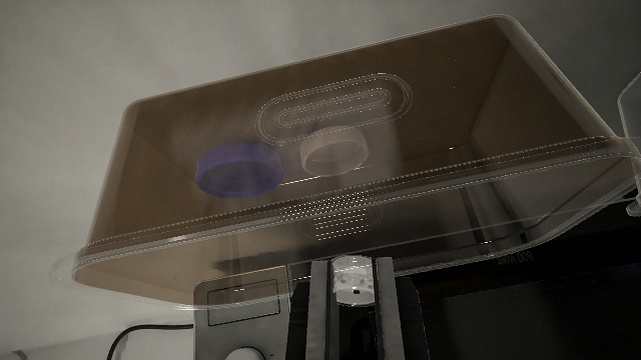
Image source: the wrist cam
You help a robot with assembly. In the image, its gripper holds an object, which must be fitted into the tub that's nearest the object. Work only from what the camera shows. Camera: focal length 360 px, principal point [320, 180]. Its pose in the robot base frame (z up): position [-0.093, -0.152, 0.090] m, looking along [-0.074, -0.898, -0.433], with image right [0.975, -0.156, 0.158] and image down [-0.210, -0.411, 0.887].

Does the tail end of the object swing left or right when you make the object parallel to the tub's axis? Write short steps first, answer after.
Leading end at [354, 264]
10 mm back along its center line: [354, 292]
If it were straight, that would be at [360, 293]
The difference has a component of 6.0 px left
At about 2.95 px/mm, that's 6.0 / 2.95 = 2.0 mm
Its tail end leans asin(2.0 / 10) = 12° that way, so its leading end points right
So: right
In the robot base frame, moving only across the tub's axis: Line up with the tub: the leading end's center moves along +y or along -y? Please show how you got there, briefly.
Move right ≈ -0.4 mm, along [1.00, -0.03, 0.00]
Move farther from the camera ≈ 4.7 mm, along [-0.03, -1.00, 0.00]
y: -0.4 × -0.03 + 4.7 × -1.0 = -4.7 mm
So: -y
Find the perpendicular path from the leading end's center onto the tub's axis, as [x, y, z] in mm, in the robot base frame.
[-0.6, -4.6, 0.0]
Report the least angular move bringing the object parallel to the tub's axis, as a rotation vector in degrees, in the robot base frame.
[13, 11, 0]
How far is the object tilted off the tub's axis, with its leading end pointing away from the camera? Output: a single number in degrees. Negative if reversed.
13
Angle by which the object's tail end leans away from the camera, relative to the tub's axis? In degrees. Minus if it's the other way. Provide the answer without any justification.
-13
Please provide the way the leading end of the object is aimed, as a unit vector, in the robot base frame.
[0.20, -0.22, -0.96]
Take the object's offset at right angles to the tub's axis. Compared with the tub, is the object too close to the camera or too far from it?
Too close
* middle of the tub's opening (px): [352, 259]
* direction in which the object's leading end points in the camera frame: [0.08, -0.80, 0.60]
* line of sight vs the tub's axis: 77°
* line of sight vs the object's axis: 66°
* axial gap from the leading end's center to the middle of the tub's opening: 3.1 mm
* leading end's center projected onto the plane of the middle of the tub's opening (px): [353, 256]
